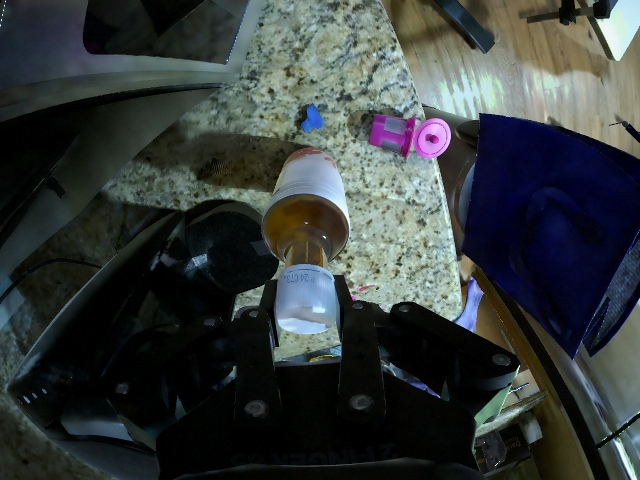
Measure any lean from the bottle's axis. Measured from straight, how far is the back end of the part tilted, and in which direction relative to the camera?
15°, away from the camera
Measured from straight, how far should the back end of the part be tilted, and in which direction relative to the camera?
15°, toward the camera
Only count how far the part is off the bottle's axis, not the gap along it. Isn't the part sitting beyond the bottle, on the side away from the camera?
No
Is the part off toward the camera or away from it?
toward
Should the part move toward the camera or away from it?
away
